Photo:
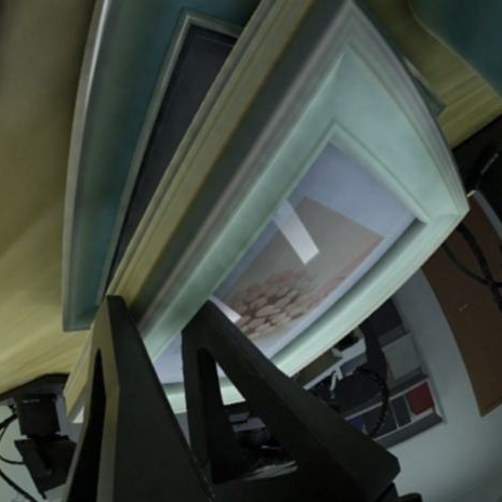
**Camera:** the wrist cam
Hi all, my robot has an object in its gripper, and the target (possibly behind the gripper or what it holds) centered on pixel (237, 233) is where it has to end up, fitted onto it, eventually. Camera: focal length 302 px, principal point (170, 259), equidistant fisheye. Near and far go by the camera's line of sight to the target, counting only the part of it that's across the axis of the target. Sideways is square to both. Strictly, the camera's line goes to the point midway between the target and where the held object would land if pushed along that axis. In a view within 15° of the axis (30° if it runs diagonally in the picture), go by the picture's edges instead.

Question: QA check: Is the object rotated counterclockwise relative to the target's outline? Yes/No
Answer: No
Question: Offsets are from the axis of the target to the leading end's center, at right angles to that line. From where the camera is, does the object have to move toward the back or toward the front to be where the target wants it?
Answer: front
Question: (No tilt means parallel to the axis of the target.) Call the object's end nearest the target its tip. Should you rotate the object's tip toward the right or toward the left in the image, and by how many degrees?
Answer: Toward the right, 5°
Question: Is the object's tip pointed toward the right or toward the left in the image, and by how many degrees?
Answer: Toward the left, 5°
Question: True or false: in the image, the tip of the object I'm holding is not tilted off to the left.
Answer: False
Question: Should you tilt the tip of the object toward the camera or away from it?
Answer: toward
